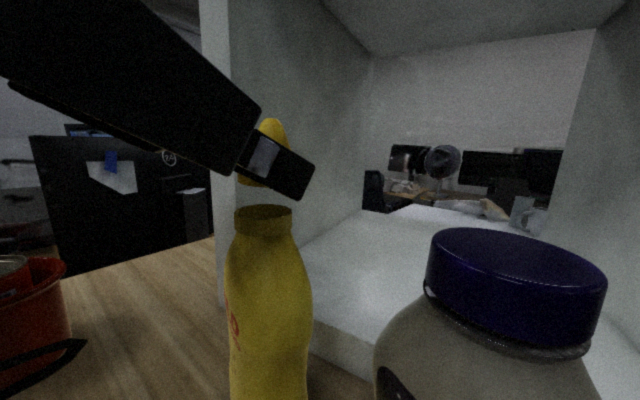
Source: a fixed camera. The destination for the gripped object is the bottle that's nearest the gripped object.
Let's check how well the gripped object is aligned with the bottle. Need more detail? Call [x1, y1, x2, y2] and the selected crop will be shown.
[180, 70, 340, 230]
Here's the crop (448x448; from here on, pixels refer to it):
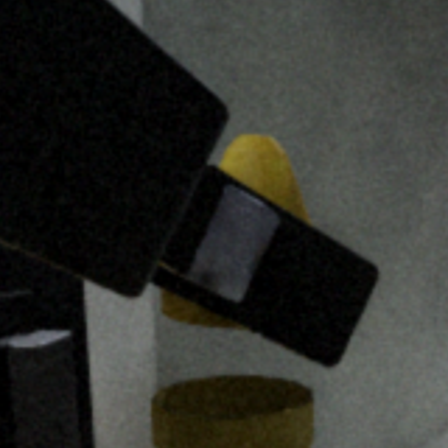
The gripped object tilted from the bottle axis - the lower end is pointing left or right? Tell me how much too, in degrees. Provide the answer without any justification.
0°
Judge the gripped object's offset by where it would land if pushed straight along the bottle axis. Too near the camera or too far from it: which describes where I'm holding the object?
Too far from it.
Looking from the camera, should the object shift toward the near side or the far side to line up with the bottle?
Near side
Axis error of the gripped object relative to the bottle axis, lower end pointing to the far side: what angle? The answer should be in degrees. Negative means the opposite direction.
1
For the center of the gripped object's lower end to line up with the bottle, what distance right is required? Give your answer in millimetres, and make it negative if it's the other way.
-4.6
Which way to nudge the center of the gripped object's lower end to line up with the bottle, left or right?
Left
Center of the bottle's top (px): (235, 394)
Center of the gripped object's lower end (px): (257, 311)
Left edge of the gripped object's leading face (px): (162, 310)
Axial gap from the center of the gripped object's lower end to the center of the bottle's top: 16.0 mm
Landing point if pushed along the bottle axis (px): (257, 384)
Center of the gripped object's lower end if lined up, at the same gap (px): (233, 317)
